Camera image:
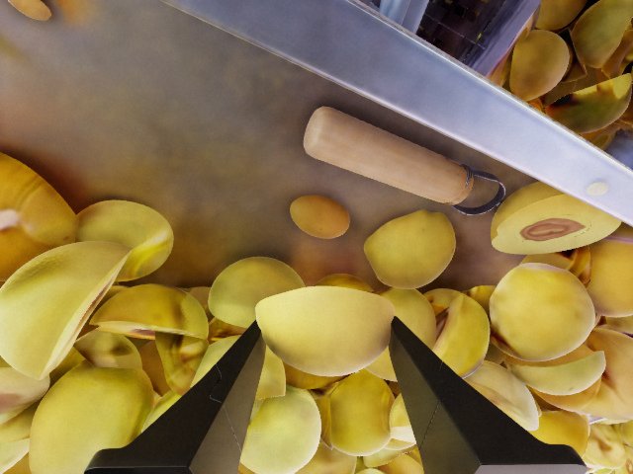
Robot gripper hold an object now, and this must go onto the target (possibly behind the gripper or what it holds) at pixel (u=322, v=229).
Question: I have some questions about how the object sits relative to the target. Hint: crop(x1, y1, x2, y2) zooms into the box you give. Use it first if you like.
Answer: crop(240, 180, 460, 400)
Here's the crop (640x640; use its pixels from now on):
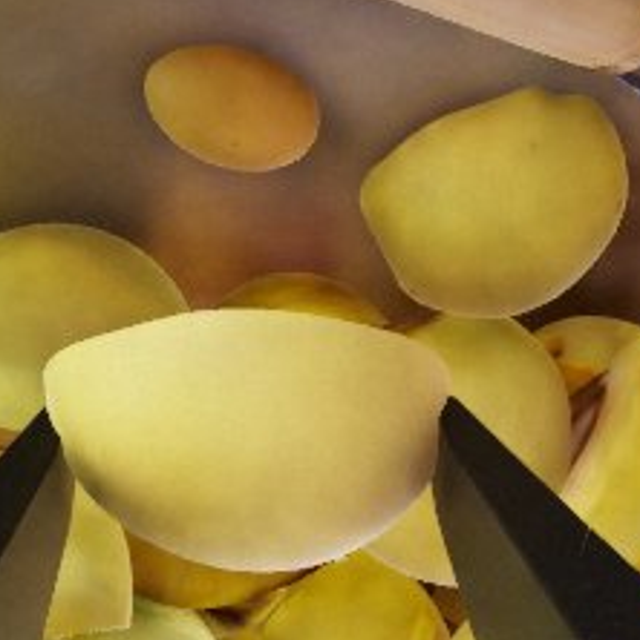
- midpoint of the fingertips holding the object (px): (252, 410)
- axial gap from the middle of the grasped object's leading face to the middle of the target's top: 53 mm
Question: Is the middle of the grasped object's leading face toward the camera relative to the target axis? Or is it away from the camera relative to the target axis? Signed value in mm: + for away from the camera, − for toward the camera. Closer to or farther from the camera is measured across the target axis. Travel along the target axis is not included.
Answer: 4
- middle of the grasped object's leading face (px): (251, 382)
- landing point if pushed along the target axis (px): (218, 162)
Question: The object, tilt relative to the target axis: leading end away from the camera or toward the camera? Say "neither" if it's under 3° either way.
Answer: toward
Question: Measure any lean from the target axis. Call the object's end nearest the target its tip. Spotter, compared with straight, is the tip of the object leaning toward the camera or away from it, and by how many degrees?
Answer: Toward the camera, 12.3°
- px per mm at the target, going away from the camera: 3.4
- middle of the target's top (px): (239, 145)
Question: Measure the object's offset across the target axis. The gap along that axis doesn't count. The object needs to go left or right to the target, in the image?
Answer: Right
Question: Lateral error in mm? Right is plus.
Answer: -5 mm
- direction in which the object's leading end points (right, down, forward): [-0.04, -0.85, 0.53]
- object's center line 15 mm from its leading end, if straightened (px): (263, 465)
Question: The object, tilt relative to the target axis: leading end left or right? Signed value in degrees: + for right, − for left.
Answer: 5.4
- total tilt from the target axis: 13.4°
